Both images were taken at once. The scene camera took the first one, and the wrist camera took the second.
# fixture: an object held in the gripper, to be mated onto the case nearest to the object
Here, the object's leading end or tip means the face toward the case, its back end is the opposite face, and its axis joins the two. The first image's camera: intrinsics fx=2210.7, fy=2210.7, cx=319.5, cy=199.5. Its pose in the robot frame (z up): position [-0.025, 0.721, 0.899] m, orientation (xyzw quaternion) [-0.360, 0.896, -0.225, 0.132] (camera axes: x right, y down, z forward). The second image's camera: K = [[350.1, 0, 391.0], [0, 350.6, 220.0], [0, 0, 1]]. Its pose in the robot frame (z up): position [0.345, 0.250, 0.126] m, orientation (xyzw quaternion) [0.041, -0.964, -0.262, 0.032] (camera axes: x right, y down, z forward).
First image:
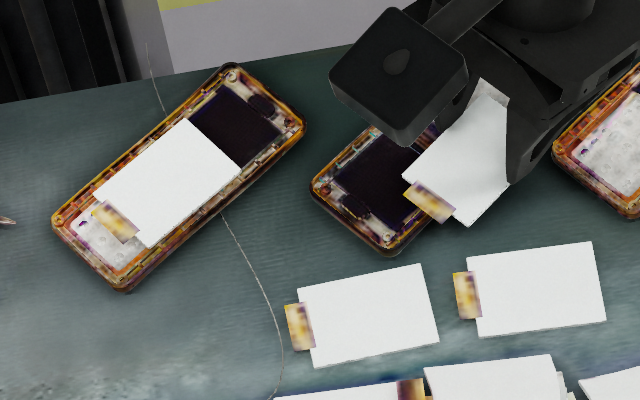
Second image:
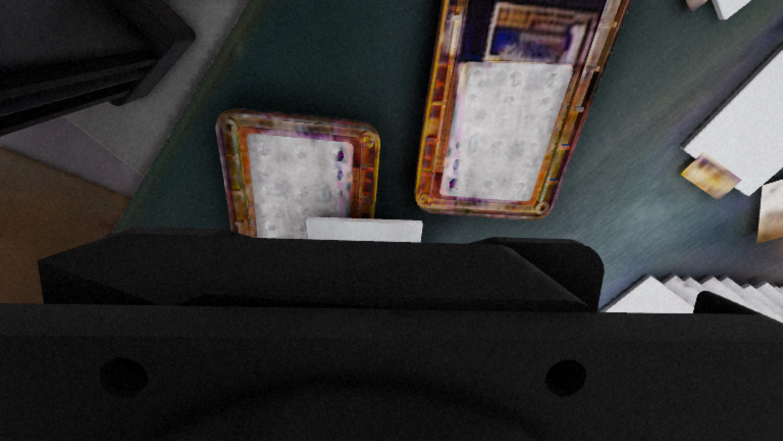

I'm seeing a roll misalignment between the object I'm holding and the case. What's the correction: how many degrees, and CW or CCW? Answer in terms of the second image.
2° CW
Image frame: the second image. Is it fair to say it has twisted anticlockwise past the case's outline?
Yes
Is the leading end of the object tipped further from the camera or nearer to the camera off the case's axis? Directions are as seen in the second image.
nearer
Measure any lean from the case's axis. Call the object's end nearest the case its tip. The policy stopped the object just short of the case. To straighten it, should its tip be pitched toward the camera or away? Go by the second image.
Its tip should be pitched away from the camera.
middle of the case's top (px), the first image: (436, 137)
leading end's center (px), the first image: (476, 160)
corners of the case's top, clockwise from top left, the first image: (301, 186), (482, 23), (569, 89), (387, 258)
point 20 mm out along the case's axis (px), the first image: (434, 114)
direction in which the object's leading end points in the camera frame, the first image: [0.10, 0.46, 0.88]
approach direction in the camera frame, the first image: [0.07, 0.50, 0.86]
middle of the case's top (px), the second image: (302, 266)
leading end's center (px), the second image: (363, 278)
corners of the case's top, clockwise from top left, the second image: (207, 107), (382, 122), (362, 365), (249, 362)
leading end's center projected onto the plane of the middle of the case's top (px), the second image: (363, 268)
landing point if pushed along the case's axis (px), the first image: (476, 167)
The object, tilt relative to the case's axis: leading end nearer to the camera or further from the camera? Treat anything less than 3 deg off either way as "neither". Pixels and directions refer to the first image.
neither
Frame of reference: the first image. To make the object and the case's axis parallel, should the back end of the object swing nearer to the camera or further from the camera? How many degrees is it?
further, 2 deg
